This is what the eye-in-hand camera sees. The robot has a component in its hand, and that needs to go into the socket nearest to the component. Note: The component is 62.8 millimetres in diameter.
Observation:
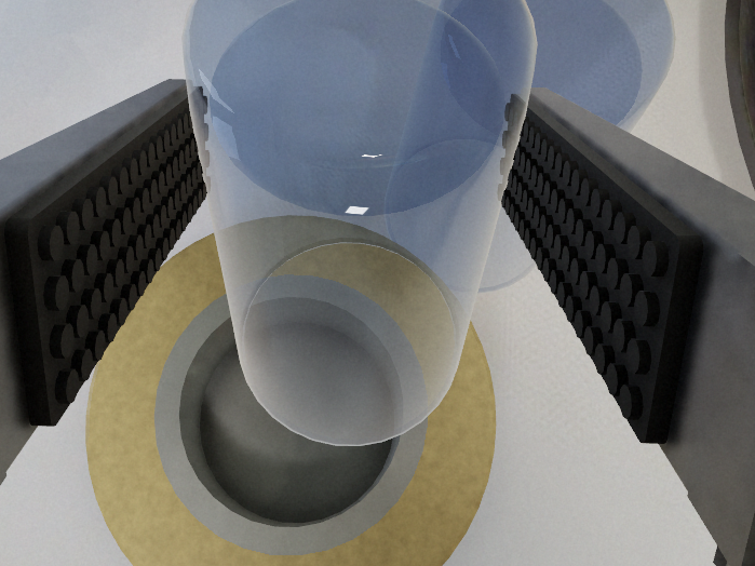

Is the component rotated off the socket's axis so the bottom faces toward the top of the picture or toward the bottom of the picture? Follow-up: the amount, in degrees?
down, 11 deg
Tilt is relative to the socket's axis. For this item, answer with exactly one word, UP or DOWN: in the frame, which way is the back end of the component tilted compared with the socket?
UP
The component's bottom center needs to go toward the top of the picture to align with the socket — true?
no
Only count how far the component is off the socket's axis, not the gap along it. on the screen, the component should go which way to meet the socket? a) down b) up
a
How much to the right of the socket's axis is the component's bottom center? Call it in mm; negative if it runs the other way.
16.5
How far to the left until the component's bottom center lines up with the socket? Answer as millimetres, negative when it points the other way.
16.5
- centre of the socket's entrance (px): [291, 406]
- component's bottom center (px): [349, 336]
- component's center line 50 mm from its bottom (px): [351, 251]
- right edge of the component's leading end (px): [458, 336]
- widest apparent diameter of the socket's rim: 230 px
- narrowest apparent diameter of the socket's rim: 222 px
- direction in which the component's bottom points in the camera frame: [0.00, 0.52, 0.85]
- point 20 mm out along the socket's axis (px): [287, 397]
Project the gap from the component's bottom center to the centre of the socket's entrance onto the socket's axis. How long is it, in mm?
Hard to tell from nearly end-on: roughly 0 to 15 mm. A side view would help.
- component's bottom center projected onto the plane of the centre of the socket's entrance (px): [348, 341]
